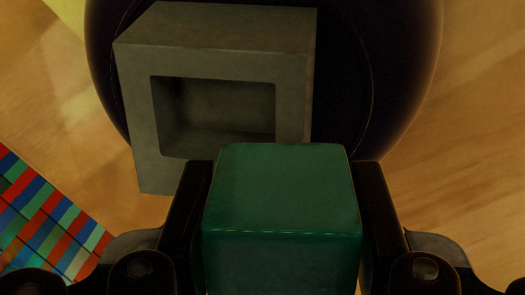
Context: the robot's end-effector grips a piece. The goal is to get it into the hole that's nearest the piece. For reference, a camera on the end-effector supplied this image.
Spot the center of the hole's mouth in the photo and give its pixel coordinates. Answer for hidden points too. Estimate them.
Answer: (214, 122)
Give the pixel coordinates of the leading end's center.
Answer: (283, 179)
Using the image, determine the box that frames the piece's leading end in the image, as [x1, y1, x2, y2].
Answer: [220, 139, 347, 214]
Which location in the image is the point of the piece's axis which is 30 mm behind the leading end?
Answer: (280, 260)
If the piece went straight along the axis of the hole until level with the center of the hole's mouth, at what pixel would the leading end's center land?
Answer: (292, 133)
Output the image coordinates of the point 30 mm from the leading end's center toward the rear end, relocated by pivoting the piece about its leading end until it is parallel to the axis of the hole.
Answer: (266, 260)
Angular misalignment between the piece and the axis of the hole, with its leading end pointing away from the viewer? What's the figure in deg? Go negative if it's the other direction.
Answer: 2
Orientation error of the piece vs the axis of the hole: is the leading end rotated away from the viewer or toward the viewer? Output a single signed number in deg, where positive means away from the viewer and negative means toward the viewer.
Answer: 2
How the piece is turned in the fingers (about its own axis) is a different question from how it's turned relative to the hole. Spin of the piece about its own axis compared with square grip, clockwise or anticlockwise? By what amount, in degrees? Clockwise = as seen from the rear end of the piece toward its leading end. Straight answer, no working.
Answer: Clockwise, 1 degree
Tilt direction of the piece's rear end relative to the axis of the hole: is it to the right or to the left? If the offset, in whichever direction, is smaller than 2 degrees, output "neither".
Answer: Right
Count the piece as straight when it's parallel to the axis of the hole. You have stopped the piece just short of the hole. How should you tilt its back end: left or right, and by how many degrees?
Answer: Left, 6°
